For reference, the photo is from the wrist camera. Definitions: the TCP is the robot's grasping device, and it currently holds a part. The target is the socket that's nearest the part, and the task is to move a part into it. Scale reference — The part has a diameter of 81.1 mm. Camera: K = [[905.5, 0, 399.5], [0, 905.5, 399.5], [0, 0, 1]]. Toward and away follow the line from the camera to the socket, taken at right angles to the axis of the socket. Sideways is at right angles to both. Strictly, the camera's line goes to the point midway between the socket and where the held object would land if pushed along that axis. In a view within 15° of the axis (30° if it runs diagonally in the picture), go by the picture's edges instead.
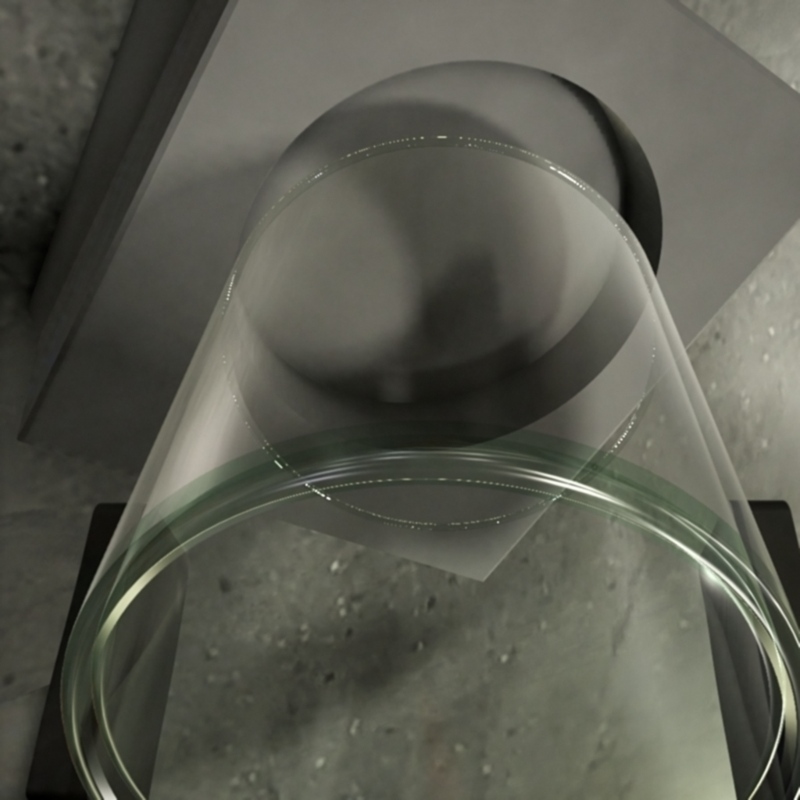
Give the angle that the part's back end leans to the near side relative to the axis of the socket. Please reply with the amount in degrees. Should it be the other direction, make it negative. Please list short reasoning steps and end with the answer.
Leading end at [439, 353]
50 mm back along its center line: [435, 519]
If it were straight, that would be at [517, 548]
The difference has a component of 48.4 px to the near side
At about 4.83 px/mm, that's 48.4 / 4.83 = 10.0 mm
Its back end leans asin(10.0 / 50) = 12° that way, so its leading end points to the far side
=> 12

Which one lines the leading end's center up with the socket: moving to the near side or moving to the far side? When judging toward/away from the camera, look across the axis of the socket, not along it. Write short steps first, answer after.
Leading end at [439, 353], socket at [453, 283]
Gap along the axis ≈ 13.7 mm
Pushed straight in, it lands at [424, 315]
Its miss has a component of 16.6 px to the far side
Scale that way ≈ 4.26 px/mm
Offset = 16.6 / 4.26 = 3.9 mm
=> near side

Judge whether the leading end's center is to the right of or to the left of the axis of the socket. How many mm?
left, 7.8 mm
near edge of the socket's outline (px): [370, 84]
